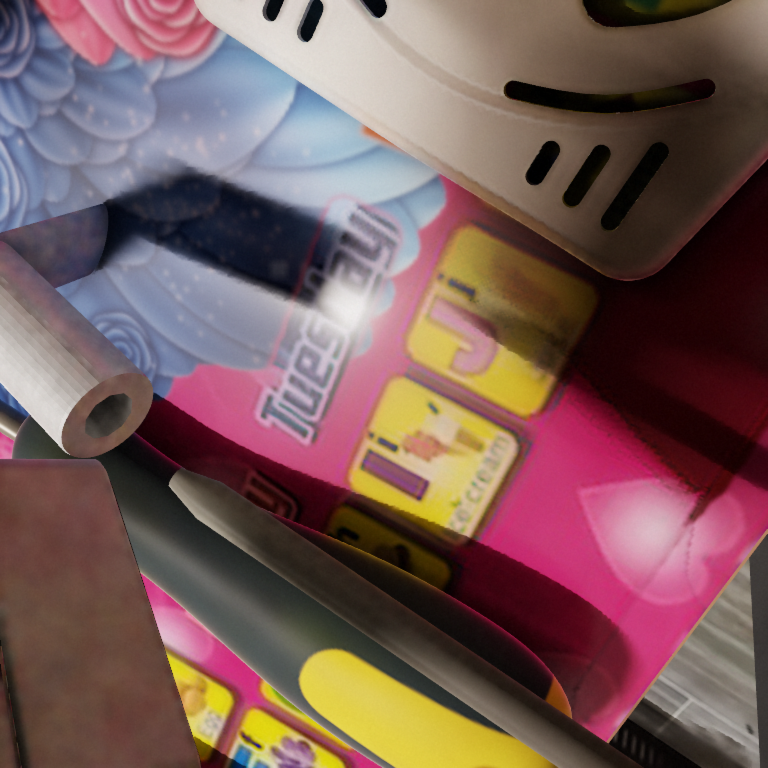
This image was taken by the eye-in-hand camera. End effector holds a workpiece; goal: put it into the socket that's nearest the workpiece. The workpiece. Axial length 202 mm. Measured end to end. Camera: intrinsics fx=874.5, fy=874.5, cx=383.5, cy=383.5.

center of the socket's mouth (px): (109, 416)
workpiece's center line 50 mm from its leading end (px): (471, 680)
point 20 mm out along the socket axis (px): (189, 497)
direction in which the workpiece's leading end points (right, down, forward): [-0.83, -0.53, 0.15]
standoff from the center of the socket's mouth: 18.0 mm
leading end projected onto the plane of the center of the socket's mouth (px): (102, 403)
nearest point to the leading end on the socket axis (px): (181, 489)
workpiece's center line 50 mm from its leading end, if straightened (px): (431, 734)

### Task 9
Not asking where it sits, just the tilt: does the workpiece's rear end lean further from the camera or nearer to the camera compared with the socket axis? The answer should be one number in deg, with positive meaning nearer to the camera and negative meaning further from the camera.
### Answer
-12

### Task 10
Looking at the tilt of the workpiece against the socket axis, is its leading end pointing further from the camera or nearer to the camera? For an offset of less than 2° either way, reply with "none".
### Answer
nearer

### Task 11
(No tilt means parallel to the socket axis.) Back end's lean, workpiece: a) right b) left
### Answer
a

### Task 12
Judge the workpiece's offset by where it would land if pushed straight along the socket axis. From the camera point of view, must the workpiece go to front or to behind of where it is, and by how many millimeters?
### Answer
To behind, 3.7 mm

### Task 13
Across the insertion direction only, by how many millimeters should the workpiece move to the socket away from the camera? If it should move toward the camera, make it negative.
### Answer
+3.7 mm
